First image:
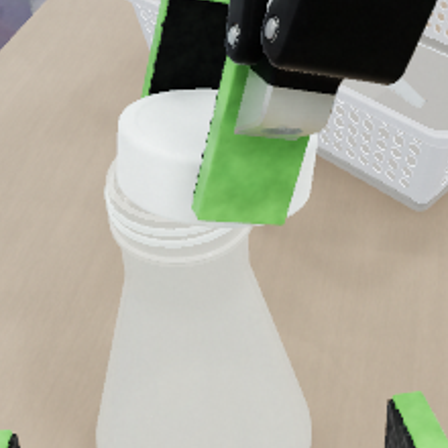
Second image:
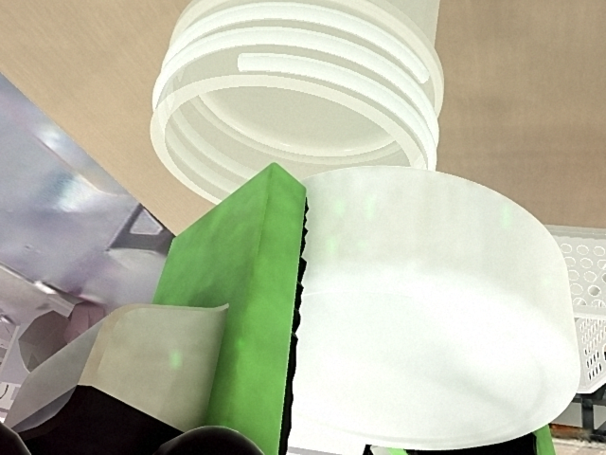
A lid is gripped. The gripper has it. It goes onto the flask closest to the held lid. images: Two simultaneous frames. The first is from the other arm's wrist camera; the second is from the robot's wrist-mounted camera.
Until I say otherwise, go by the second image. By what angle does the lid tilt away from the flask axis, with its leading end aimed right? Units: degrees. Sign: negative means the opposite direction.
1

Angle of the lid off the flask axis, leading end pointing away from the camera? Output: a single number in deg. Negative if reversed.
15

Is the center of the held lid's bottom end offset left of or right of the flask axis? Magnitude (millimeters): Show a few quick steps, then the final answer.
Leading end at (392, 281), flask at (286, 166)
Gap along the axis ≈ 12.3 mm
Pushed straight on, it lands at (399, 216)
Its miss has a component of 119.5 px right
Scale that way ≈ 5.85 px/mm
Offset = 119.5 / 5.85 = 20.4 mm
Answer: right, 20.4 mm

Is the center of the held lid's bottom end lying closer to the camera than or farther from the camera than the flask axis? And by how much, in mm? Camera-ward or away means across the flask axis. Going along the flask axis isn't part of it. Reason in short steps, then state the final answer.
The second image: leading end at (392, 281), flask at (286, 166)
The first image: leading end at (213, 181), flask at (178, 172)
Let g be the gap along the axis, d the offset away from the second image's camera, and s the offset to the right in the second image
s ≈ 20.4 mm
In the second image it looks 14.9 mm out along the axis: 0.86 g + 0.5 d - 0.06 s = 14.9
In the first image it looks -3.5 mm out along the axis: 0.78 g - 0.5 d - 0.38 s = -3.5
Solving: g = 12.4 mm, d = 10.9 mm
Answer: farther, 10.9 mm
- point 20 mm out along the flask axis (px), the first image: (173, 120)
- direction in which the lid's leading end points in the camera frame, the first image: [-0.06, 0.88, 0.47]
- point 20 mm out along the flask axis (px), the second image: (261, 280)
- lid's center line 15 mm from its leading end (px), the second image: (384, 359)
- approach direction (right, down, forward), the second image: [0.17, -0.89, 0.42]
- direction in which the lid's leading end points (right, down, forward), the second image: [0.18, -0.75, 0.64]
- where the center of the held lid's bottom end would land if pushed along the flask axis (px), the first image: (215, 214)

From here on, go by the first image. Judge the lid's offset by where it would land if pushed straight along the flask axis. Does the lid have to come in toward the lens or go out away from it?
out

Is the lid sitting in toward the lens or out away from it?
in
